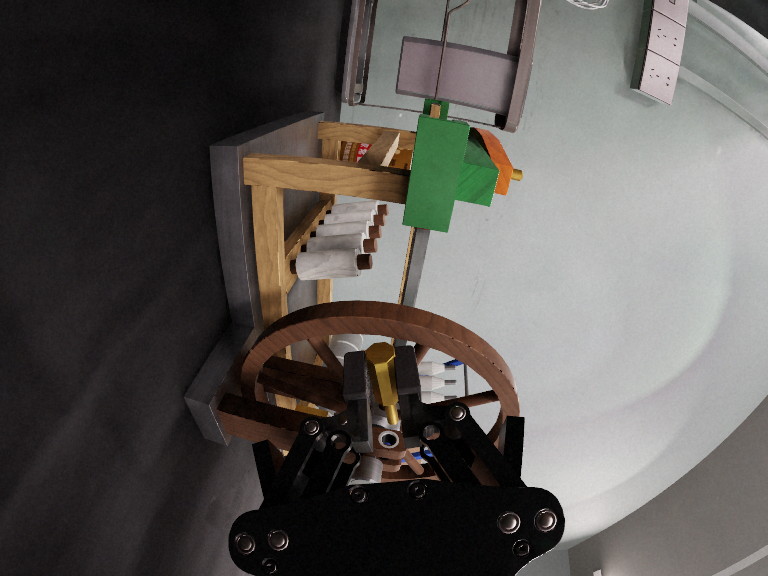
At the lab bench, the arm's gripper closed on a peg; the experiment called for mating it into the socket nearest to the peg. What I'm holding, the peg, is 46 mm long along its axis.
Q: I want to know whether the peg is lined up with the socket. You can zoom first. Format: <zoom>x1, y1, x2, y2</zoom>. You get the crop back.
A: <zoom>340, 360, 440, 460</zoom>
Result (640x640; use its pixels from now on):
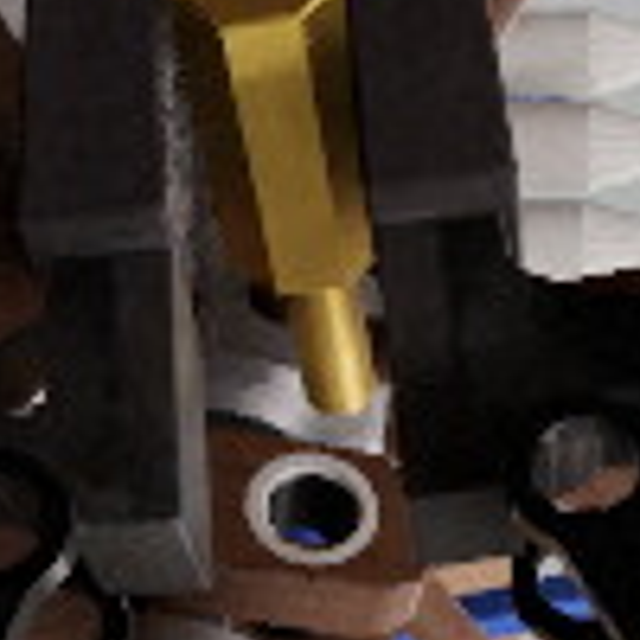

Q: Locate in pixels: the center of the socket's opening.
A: (312, 508)

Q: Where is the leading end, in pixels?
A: (339, 390)

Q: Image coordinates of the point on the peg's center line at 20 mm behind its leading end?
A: (308, 228)

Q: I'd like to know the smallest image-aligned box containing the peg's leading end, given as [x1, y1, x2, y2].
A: [303, 360, 376, 421]

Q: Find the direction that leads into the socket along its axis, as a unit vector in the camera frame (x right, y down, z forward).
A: [-0.09, 0.82, 0.57]

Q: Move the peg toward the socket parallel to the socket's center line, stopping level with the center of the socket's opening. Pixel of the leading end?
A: (334, 419)

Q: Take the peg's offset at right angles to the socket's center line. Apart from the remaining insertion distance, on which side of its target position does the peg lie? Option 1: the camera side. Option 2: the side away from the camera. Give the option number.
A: 2

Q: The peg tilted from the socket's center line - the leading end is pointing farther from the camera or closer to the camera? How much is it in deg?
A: 5° farther

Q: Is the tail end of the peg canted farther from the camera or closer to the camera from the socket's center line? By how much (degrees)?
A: 5° closer

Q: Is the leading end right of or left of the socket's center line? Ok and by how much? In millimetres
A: 0 mm

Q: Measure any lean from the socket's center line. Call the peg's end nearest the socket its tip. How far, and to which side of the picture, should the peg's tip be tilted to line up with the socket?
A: 11° to the left

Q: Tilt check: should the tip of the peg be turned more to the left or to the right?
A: left
